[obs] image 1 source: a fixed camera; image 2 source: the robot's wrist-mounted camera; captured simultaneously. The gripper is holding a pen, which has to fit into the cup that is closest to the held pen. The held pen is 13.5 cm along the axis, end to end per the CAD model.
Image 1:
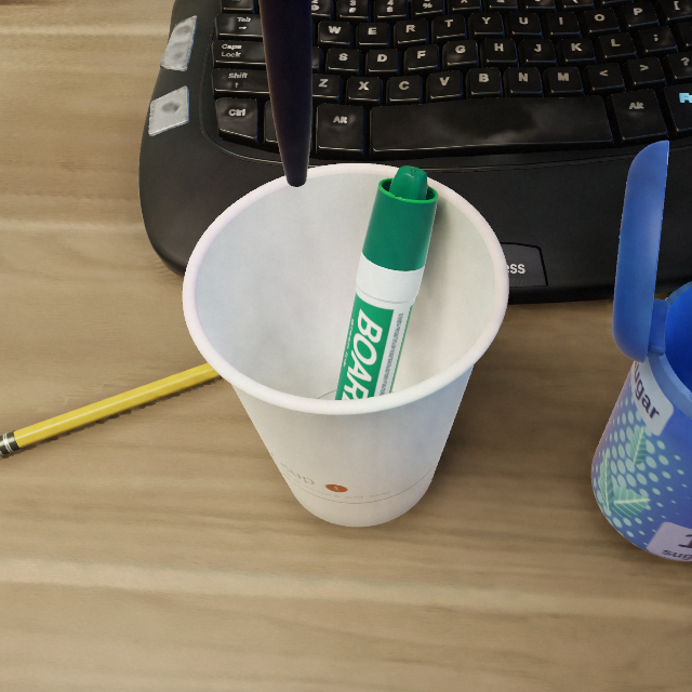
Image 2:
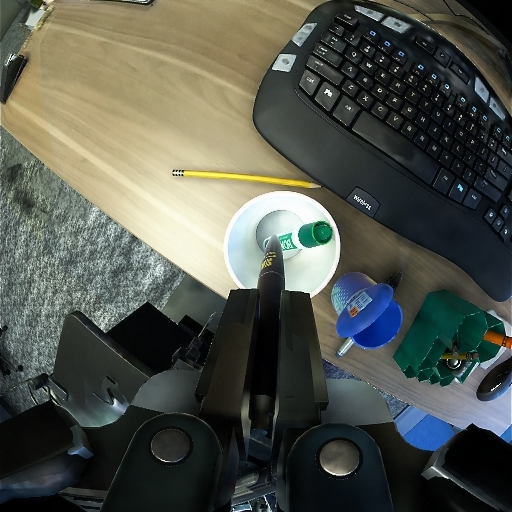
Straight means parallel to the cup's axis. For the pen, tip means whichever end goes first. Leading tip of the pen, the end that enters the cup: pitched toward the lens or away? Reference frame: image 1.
Away

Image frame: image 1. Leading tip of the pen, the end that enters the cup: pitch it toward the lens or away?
Toward the lens

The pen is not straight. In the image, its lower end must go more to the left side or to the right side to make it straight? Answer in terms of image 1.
right

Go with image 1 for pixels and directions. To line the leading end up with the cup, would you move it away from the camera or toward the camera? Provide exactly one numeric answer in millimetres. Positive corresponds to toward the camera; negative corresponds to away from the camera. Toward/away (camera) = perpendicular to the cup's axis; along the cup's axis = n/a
8.9

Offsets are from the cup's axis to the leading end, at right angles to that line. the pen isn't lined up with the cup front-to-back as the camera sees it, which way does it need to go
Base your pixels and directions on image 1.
forward, toward the camera
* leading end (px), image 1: (296, 179)
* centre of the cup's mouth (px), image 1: (344, 271)
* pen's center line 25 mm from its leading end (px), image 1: (291, 103)
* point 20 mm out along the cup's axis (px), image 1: (340, 219)
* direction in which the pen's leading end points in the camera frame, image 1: [-0.01, 0.50, 0.87]
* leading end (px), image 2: (274, 238)
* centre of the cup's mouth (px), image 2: (282, 250)
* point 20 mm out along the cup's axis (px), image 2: (282, 255)
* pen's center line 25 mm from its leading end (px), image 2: (273, 249)
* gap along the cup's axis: 26.7 mm
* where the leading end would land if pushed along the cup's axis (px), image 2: (275, 234)
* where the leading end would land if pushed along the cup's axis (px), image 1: (306, 252)

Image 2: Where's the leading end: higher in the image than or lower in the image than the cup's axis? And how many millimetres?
higher, 12.1 mm

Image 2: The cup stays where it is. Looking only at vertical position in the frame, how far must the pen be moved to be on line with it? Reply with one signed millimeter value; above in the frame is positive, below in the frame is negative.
-12.1 mm
